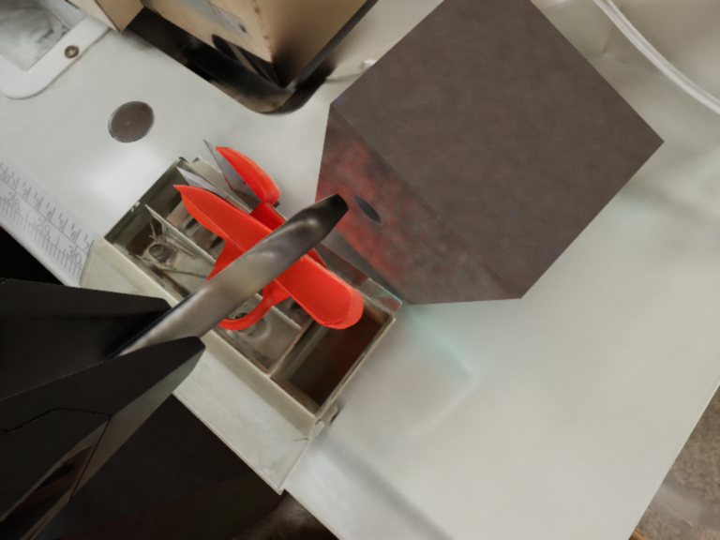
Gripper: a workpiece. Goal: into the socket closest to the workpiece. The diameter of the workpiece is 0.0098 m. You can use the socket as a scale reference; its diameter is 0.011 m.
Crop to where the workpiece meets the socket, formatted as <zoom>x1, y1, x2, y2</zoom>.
<zoom>210, 80, 440, 310</zoom>
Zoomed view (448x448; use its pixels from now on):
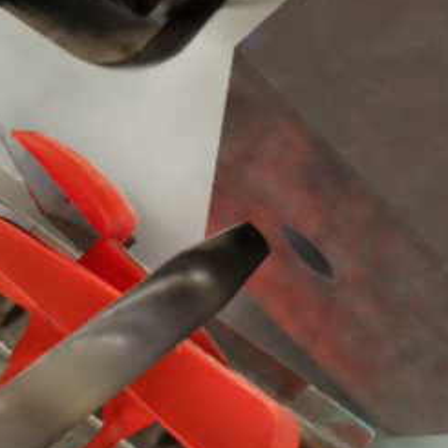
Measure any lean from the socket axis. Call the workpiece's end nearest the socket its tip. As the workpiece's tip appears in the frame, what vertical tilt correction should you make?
Tip tilted up
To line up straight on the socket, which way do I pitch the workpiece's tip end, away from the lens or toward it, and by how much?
Toward the lens, 8°
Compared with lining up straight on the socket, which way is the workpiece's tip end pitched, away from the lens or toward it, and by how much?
Away from the lens, 8°
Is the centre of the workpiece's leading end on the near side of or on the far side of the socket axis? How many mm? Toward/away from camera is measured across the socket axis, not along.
Near side, 7.2 mm
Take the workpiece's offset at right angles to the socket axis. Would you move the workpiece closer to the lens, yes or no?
No
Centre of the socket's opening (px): [308, 253]
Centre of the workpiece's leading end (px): [255, 238]
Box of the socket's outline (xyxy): [281, 225, 334, 279]
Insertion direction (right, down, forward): [0.70, -0.70, 0.15]
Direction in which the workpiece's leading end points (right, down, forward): [0.73, -0.62, 0.29]
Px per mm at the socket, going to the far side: 1.7
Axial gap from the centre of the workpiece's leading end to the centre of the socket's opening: 5.9 mm
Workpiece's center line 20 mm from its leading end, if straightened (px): [153, 335]
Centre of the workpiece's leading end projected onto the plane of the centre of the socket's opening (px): [284, 210]
